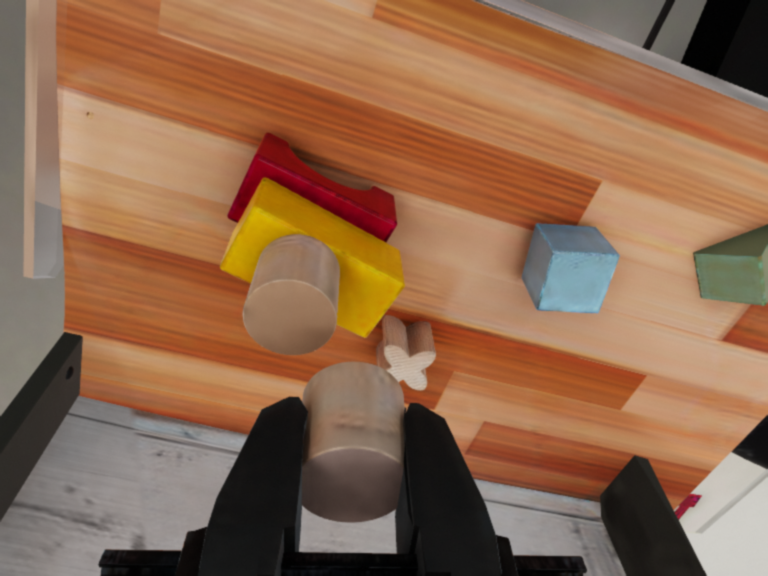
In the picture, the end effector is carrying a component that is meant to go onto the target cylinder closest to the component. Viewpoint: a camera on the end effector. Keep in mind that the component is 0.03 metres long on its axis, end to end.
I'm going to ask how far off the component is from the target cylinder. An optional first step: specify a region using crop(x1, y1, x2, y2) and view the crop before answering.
crop(160, 150, 470, 460)
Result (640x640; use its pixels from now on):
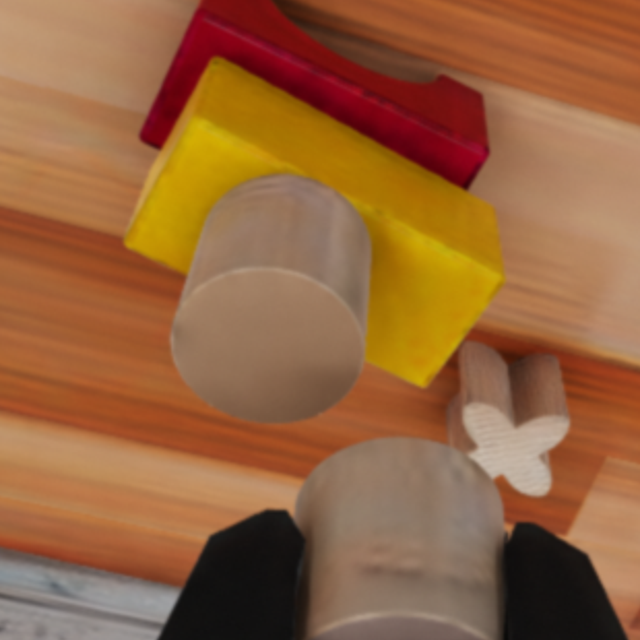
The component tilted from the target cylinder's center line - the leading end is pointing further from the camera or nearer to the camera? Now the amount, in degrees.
1° nearer
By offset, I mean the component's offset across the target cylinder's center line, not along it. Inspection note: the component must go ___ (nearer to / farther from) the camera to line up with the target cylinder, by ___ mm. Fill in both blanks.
Nearer to, 12 mm
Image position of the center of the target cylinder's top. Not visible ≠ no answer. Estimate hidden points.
(268, 350)
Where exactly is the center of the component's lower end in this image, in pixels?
(399, 513)
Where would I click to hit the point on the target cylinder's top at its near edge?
(272, 267)
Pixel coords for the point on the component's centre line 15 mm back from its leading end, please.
(397, 596)
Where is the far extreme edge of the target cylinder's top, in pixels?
(264, 426)
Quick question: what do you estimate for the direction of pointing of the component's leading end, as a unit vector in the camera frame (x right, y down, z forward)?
[-0.03, -0.55, 0.84]
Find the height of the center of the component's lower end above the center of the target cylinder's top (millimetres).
20
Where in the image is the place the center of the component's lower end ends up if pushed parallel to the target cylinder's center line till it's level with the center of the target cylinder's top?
(400, 423)
